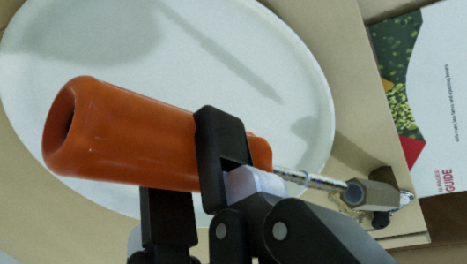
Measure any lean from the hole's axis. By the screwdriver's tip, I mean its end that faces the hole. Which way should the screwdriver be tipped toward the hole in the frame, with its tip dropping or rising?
rising
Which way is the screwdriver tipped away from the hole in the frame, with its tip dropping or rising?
dropping
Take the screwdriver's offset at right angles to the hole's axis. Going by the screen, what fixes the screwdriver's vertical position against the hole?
Bring it lower
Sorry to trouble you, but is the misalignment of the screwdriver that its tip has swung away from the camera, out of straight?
Yes
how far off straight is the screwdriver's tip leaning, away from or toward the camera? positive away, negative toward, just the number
+3°
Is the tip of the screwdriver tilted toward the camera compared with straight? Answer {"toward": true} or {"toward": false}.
{"toward": false}
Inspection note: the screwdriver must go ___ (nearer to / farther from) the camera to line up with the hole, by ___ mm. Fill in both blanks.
Farther from, 4.4 mm
